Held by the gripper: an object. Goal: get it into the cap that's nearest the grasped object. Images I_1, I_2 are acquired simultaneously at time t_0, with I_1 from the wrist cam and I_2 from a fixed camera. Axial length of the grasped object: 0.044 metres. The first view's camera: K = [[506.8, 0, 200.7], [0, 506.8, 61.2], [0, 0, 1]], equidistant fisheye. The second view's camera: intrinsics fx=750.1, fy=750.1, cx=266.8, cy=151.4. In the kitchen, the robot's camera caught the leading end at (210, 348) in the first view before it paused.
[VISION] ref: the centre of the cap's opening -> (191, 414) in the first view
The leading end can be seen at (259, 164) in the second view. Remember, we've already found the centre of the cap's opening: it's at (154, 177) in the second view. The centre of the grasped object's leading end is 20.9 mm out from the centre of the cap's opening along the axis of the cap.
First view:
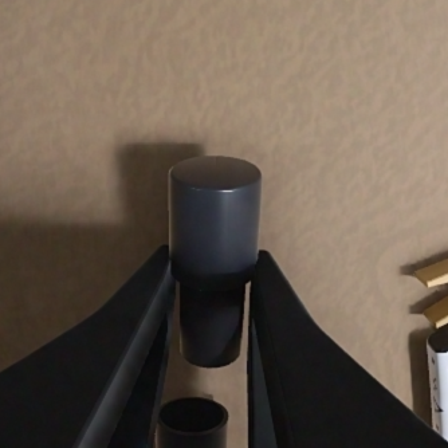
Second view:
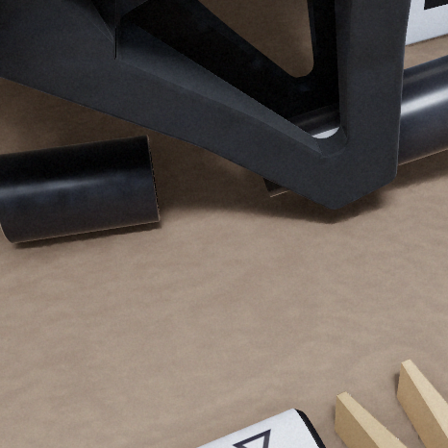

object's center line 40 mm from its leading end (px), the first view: (215, 188)
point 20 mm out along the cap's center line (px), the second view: (252, 163)
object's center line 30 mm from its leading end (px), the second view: (404, 116)
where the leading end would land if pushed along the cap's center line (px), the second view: (153, 179)
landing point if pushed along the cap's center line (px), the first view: (208, 421)
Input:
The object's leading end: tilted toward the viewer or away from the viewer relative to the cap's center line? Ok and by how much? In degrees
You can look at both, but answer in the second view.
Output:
away, 9°
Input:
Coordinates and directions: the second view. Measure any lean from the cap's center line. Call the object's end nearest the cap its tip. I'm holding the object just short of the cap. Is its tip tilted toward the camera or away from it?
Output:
Away from the camera.
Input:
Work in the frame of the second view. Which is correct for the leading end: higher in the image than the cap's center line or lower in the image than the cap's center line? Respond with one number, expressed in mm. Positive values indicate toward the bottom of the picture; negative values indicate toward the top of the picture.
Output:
0.4
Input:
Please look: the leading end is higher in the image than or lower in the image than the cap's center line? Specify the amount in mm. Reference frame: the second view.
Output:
lower, 0.4 mm
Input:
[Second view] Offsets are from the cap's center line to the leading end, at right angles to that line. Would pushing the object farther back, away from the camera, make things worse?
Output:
No
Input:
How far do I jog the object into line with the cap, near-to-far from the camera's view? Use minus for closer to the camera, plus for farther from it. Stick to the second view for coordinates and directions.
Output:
+5.0 mm
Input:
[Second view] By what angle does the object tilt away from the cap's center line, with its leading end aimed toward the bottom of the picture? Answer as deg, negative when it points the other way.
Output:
10
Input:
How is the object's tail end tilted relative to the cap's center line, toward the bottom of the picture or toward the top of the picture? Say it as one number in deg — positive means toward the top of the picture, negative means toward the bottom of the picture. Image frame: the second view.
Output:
10
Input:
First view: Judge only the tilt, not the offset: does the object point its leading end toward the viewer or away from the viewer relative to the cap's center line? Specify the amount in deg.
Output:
away, 14°
